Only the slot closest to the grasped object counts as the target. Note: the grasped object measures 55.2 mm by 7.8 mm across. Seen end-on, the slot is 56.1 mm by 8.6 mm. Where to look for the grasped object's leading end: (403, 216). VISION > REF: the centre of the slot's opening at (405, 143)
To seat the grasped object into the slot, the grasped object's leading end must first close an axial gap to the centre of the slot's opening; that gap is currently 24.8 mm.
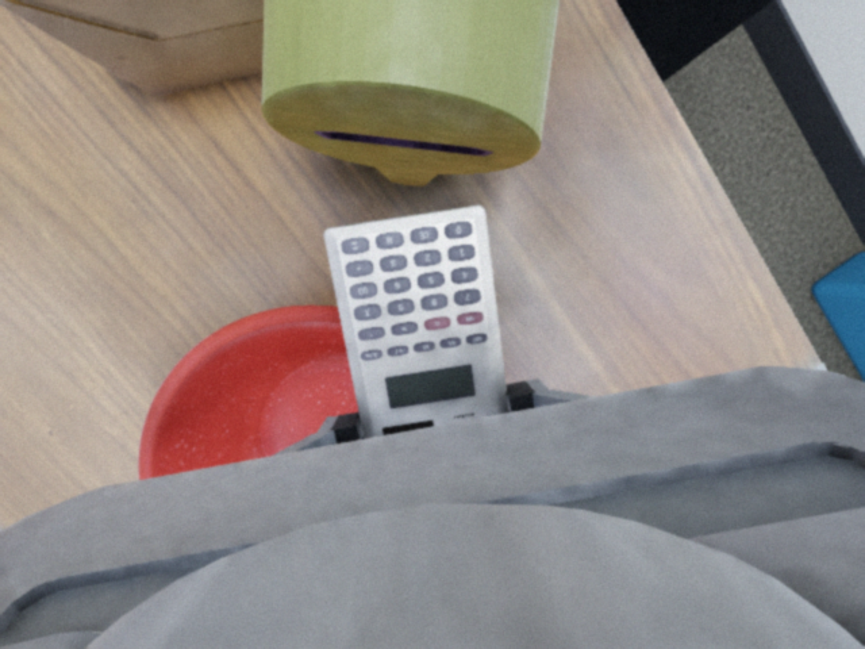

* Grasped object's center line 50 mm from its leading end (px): (426, 357)
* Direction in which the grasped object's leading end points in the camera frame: [-0.15, -0.97, -0.19]
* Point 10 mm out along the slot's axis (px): (402, 174)
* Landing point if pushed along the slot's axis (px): (409, 139)
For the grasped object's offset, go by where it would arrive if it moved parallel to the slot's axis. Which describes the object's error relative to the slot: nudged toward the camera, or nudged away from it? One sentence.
It's nudged toward the camera.
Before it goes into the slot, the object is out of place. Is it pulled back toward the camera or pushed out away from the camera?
Pulled back
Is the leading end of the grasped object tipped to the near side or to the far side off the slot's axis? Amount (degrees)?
Near side, 1°
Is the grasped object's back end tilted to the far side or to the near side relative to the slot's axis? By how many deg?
Far side, 1°
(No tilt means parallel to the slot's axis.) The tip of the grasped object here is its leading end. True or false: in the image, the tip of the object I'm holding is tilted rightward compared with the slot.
False
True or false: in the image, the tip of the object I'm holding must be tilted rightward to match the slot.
True
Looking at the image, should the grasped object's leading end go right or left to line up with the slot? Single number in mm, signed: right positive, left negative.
-2
